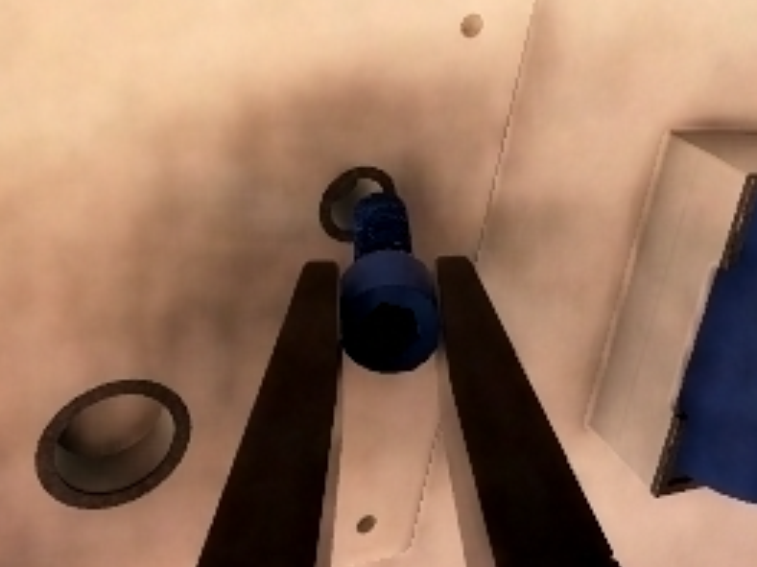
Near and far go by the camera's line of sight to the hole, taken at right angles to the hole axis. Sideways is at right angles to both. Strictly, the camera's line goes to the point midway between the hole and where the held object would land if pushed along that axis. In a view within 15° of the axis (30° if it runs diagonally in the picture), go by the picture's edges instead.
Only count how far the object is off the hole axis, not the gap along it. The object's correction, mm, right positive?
-1 mm

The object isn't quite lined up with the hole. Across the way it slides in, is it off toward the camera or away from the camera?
away

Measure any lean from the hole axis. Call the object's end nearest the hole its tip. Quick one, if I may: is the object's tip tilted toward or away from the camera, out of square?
Away

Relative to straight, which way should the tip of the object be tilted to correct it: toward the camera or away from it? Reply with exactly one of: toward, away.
toward

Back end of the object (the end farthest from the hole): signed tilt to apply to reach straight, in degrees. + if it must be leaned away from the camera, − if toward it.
14°

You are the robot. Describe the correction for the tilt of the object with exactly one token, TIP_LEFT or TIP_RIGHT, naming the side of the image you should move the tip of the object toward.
TIP_LEFT
